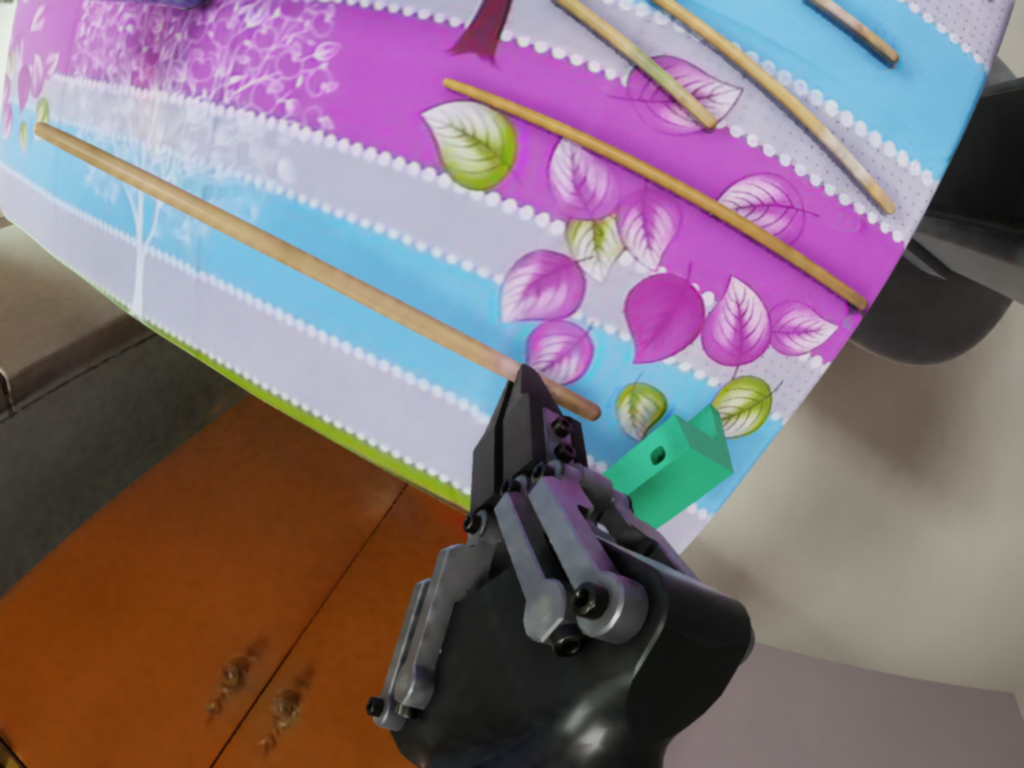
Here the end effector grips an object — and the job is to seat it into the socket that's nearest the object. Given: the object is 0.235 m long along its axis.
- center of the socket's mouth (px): [657, 455]
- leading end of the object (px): [598, 415]
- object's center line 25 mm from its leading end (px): [549, 389]
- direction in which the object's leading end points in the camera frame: [0.80, 0.41, 0.44]
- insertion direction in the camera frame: [0.79, 0.41, 0.46]
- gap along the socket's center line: 30.8 mm
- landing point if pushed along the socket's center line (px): [647, 441]
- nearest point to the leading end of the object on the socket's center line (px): [608, 429]
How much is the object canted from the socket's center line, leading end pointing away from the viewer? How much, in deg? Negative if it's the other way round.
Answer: -1
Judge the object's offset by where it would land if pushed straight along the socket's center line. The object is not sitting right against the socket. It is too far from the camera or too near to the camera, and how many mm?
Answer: Too far from the camera, by 9.7 mm.
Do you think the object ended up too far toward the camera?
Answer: No
